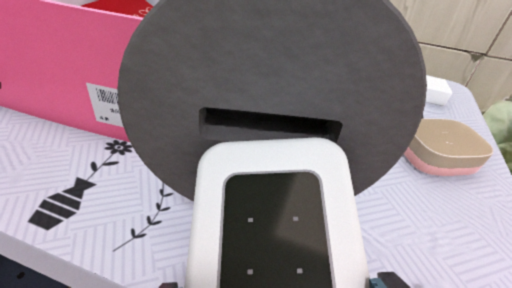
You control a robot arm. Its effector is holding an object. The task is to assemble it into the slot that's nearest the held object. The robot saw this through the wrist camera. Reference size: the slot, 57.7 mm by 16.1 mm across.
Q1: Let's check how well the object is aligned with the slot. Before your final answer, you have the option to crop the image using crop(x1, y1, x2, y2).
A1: crop(170, 48, 410, 288)
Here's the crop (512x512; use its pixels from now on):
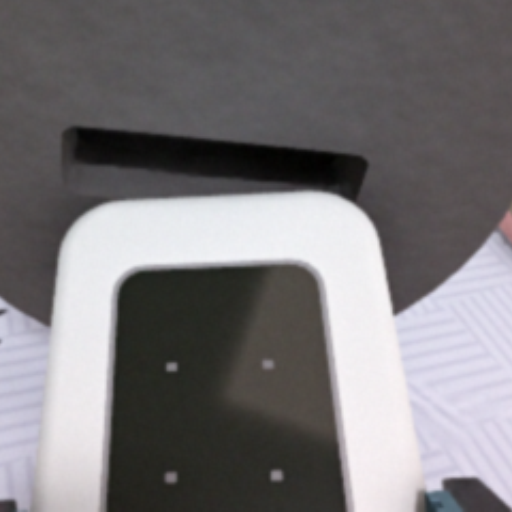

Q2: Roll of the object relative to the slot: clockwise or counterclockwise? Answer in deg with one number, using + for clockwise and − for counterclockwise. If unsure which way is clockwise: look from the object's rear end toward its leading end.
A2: -11

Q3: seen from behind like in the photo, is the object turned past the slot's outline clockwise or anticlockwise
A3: anticlockwise

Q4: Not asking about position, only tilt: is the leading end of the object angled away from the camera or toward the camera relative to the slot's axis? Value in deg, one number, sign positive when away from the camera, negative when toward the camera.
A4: -19

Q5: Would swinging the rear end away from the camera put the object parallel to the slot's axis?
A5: no

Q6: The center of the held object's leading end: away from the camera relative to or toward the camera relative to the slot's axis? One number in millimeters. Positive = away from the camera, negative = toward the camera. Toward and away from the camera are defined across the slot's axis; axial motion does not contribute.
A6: 6
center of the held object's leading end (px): [215, 210]
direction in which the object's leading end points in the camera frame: [0.00, -0.85, 0.52]
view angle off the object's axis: 59°
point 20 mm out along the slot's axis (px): [215, 247]
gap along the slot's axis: 4 mm
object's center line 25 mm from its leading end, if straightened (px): [219, 309]
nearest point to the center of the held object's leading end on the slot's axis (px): [213, 186]
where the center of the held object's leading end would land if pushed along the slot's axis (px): [215, 198]
